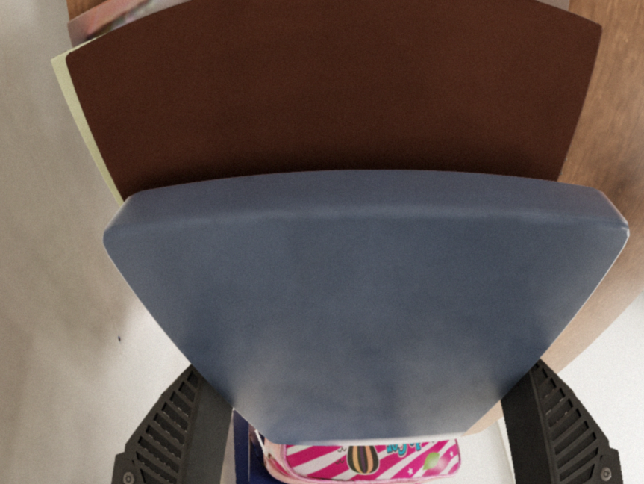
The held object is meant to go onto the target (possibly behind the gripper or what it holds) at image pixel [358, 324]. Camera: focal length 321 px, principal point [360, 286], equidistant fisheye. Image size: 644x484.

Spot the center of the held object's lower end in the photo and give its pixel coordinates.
[367, 365]
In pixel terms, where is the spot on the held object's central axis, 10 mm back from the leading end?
[368, 392]
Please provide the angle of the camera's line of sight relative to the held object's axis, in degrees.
64
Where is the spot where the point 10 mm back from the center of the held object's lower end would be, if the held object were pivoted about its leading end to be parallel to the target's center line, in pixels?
[371, 392]
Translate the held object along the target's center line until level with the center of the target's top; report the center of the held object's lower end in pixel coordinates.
[363, 339]
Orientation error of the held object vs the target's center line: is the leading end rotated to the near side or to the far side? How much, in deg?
1° to the far side
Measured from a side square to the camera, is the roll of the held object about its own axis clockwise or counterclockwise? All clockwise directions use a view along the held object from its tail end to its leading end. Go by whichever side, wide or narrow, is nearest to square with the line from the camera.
clockwise
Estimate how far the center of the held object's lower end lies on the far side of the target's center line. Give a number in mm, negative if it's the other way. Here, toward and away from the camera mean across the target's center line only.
10.5
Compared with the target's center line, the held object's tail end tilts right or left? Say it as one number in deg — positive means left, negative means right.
6
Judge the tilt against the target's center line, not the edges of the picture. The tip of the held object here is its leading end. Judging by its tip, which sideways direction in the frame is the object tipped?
Right
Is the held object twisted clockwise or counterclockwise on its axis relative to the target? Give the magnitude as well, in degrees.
1° clockwise
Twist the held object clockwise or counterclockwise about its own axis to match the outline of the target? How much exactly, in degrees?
1° counterclockwise
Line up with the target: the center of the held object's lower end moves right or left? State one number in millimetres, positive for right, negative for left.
-1.1
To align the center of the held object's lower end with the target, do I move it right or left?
left
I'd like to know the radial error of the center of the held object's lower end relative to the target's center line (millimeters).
10.6
